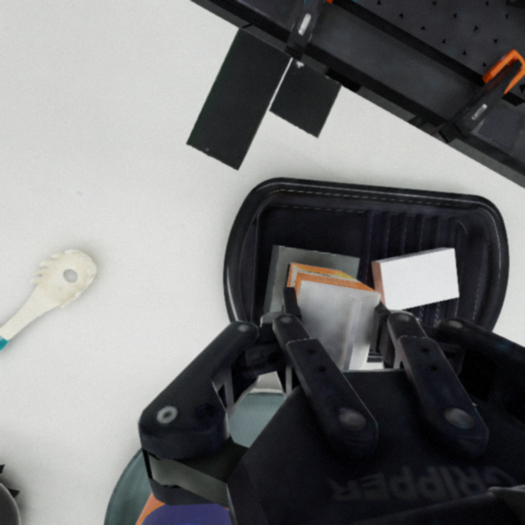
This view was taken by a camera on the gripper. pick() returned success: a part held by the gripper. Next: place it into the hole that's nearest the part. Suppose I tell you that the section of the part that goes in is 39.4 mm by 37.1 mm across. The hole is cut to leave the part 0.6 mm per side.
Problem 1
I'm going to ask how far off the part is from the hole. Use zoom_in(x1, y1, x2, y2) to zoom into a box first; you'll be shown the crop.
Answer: zoom_in(230, 200, 420, 390)
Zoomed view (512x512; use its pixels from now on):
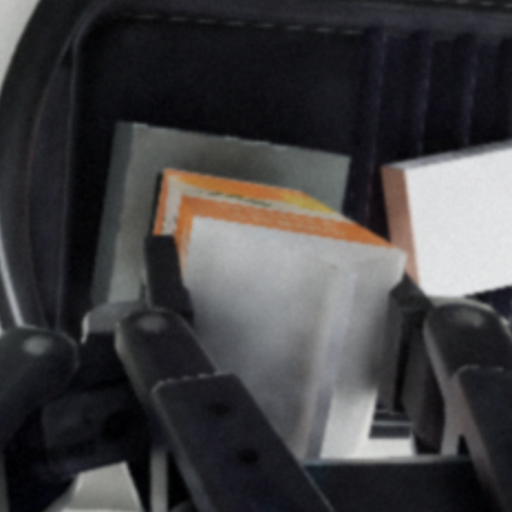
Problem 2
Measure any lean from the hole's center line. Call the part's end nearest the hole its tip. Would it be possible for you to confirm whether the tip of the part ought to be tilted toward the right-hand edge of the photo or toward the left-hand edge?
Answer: It ought to be tilted toward the left-hand edge.
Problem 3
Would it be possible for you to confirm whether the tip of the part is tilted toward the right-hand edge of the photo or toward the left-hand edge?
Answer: It is tilted toward the right-hand edge.
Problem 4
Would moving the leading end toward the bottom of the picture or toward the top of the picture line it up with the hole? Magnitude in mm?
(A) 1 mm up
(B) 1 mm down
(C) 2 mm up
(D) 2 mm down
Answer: D
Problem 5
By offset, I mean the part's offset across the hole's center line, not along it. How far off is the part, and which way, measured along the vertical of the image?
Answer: 2 mm toward the top
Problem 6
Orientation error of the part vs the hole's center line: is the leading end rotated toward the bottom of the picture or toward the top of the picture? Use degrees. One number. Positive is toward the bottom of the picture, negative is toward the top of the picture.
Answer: 0
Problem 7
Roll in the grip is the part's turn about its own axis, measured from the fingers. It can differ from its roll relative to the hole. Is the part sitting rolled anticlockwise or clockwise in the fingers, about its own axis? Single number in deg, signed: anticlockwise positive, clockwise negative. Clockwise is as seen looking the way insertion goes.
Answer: -11
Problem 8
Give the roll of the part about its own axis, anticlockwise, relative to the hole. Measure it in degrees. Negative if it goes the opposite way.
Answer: -1
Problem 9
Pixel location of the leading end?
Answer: (221, 243)
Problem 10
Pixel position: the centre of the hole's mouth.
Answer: (214, 245)
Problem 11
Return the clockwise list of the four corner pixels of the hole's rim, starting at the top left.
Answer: (157, 172), (289, 191), (268, 316), (137, 301)
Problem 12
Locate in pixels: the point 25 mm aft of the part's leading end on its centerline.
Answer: (235, 263)
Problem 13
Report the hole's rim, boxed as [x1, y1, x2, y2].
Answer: [137, 172, 289, 316]
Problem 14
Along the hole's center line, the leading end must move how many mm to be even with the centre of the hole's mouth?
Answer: 8 mm
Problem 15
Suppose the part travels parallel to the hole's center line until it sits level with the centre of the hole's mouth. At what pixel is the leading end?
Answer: (213, 237)
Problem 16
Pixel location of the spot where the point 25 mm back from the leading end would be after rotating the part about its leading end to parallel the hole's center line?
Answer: (249, 262)
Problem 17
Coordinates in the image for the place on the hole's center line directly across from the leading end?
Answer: (222, 251)
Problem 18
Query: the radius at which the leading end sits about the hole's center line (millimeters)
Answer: 2
